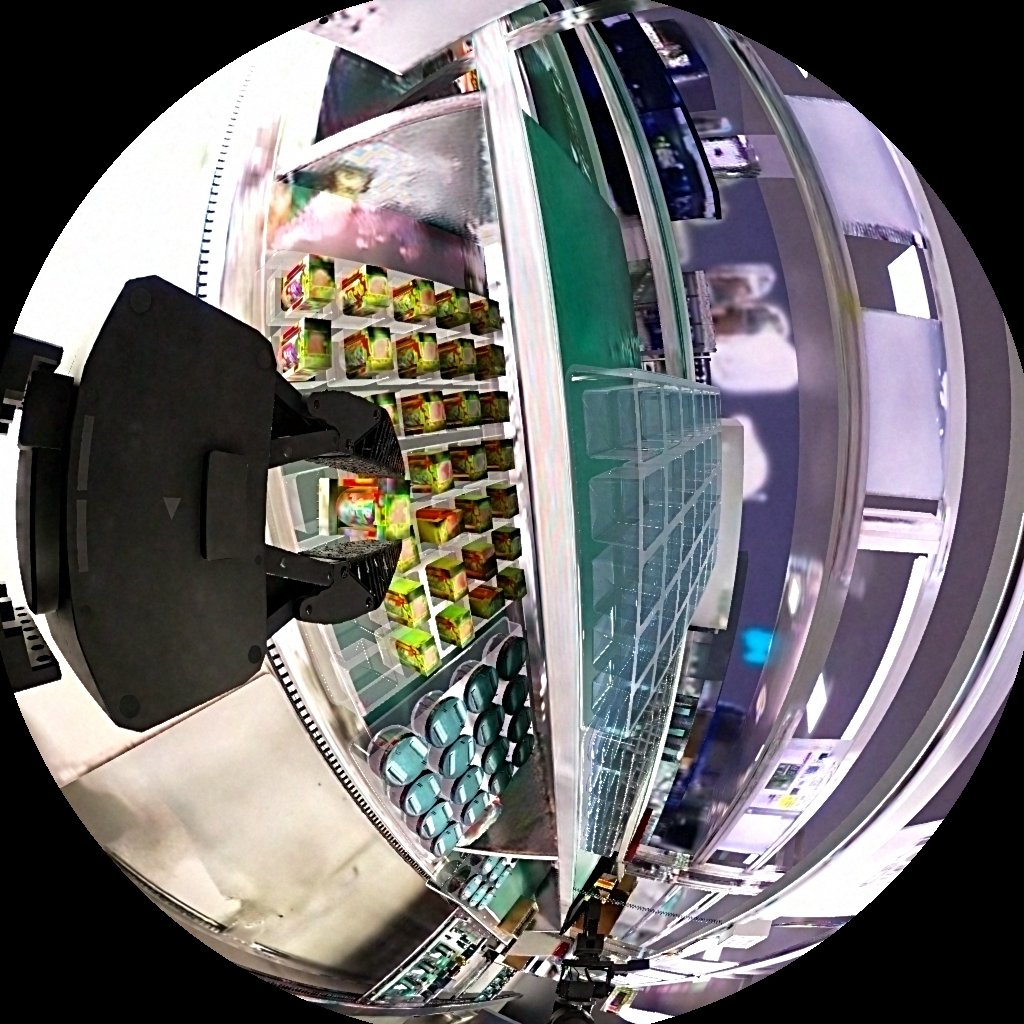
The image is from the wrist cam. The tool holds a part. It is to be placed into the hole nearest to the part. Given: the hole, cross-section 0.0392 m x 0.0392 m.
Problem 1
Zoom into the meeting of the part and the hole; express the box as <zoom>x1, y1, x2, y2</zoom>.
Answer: <zoom>240, 360, 450, 570</zoom>
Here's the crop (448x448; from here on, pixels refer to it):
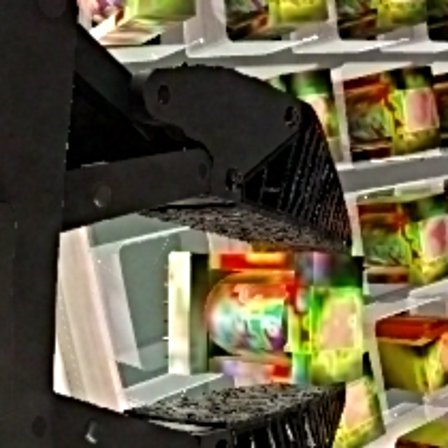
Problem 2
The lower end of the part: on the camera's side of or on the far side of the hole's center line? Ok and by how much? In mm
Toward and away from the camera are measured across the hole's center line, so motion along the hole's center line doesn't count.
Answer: Camera's side, 2.7 mm
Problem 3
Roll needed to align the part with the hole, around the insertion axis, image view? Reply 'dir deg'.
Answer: ccw 14
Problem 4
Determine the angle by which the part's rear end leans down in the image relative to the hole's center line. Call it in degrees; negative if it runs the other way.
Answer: -1
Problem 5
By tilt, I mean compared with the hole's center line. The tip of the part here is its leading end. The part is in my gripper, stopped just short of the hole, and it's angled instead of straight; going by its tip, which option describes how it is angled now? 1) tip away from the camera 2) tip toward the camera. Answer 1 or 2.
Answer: 2
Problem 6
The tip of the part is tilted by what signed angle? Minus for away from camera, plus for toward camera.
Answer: +10°
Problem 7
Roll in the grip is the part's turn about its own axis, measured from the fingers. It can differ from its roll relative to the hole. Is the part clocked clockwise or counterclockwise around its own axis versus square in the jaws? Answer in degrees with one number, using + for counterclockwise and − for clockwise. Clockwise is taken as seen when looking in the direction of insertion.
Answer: +2
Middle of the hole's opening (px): [184, 294]
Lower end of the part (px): [204, 311]
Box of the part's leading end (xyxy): [163, 264, 243, 359]
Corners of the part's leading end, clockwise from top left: [164, 264], [243, 267], [242, 352], [163, 359]
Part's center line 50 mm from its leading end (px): [332, 318]
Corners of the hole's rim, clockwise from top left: [116, 243], [227, 218], [247, 340], [143, 376]
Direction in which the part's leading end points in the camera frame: [-0.93, -0.04, 0.38]
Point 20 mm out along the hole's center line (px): [216, 296]
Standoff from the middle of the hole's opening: 18.3 mm
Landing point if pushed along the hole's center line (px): [176, 308]
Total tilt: 10 deg
